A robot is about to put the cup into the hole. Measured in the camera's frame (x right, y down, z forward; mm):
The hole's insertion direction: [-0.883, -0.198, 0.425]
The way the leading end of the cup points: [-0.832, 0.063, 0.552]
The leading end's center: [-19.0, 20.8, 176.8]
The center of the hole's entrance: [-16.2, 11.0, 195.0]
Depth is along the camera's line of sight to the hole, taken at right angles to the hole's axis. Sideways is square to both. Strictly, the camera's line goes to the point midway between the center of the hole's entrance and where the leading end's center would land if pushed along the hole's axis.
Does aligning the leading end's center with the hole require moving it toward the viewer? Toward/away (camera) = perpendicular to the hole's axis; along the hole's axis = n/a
no
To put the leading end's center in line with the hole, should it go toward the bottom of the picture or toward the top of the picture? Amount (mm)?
up, 12 mm
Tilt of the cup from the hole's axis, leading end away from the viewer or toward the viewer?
away
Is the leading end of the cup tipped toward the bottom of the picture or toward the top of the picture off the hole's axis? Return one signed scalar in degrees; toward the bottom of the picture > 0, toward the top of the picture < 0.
+13
